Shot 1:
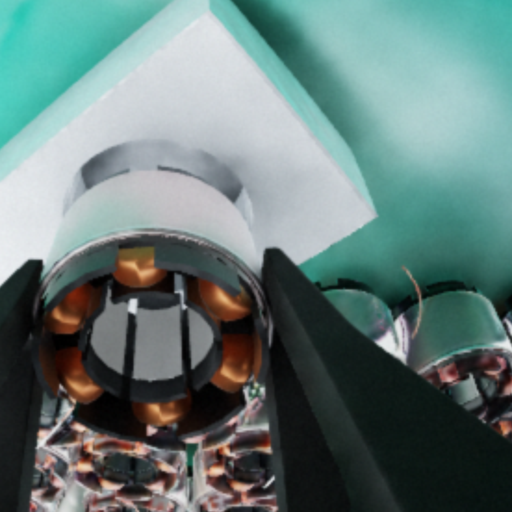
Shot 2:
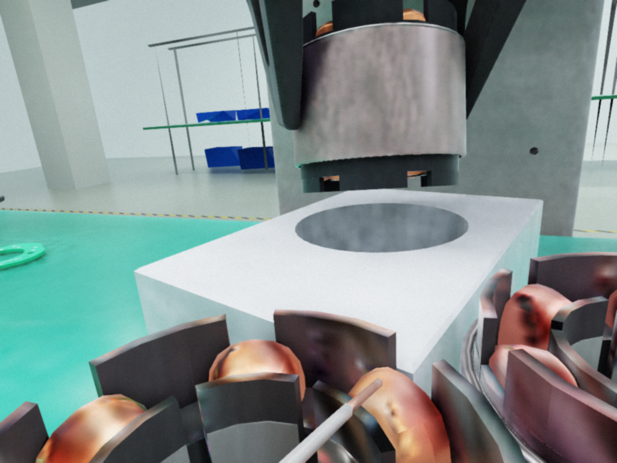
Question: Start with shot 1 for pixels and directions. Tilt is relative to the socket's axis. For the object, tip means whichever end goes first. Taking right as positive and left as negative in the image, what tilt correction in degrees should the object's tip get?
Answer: 2°
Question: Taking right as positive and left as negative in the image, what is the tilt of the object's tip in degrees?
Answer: -2°
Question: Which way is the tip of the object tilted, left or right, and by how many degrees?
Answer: Left, 2 degrees
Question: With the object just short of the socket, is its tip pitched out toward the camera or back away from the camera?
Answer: Back away from the camera
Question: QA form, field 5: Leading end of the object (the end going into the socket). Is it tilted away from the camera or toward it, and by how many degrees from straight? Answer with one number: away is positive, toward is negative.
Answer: 11°
